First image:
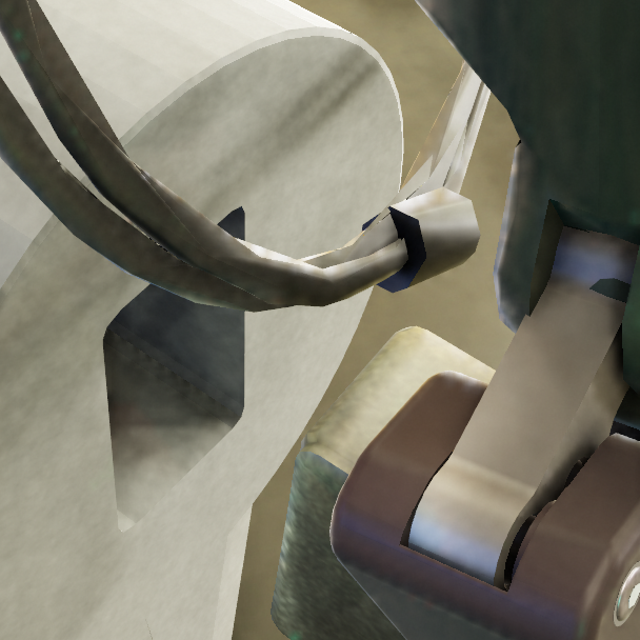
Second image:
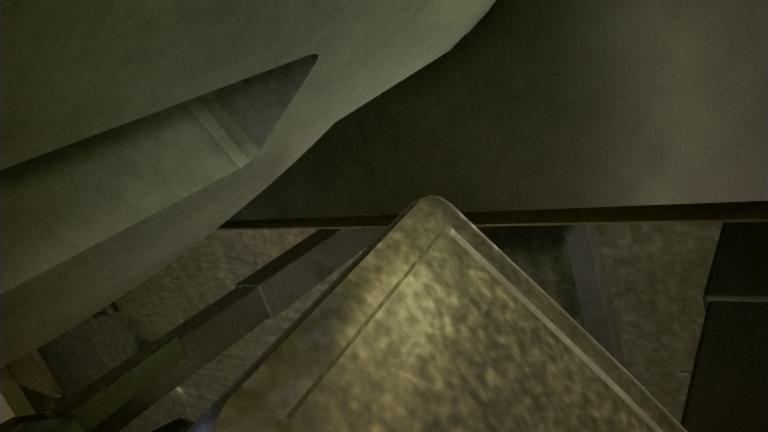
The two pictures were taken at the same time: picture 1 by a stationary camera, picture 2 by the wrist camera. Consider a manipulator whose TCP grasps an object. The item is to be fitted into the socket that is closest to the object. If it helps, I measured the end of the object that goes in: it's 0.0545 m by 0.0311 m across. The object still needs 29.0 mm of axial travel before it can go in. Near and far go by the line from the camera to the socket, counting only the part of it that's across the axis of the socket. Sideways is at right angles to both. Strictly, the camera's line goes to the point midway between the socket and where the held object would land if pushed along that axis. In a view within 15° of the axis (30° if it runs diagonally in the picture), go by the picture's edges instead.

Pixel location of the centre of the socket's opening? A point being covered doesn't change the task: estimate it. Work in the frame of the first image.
(179, 376)
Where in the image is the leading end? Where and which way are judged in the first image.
(326, 474)
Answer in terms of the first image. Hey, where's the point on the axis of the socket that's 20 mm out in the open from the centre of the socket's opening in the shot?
(275, 440)
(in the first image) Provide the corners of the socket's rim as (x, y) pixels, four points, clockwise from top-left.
(101, 326), (245, 199), (244, 418), (119, 539)
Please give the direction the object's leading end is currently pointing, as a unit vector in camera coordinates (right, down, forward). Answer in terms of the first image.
[-0.78, -0.45, 0.43]
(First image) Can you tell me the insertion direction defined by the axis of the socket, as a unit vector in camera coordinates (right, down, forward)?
[-0.74, -0.46, 0.50]
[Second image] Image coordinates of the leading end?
(297, 314)
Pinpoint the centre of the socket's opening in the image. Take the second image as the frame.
(149, 175)
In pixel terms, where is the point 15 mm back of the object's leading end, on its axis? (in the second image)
(370, 389)
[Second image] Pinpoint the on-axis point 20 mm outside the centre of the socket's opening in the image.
(238, 281)
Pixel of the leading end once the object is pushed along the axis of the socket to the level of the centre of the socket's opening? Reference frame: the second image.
(169, 161)
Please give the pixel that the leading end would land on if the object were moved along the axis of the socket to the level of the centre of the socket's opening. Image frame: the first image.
(186, 381)
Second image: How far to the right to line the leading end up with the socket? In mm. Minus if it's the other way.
-3.4
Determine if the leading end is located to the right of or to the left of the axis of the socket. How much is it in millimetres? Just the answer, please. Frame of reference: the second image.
Right, 3.4 mm
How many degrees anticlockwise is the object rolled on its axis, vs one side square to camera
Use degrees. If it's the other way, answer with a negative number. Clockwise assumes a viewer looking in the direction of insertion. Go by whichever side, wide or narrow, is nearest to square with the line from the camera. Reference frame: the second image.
-33
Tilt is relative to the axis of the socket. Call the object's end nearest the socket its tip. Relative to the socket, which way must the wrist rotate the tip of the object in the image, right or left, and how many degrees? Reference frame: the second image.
Right, 4 degrees
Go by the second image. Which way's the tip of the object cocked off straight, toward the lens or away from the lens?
Away
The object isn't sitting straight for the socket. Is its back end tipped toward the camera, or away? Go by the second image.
Toward
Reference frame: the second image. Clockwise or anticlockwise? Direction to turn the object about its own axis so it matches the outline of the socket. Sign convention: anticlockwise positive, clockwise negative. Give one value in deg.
+2
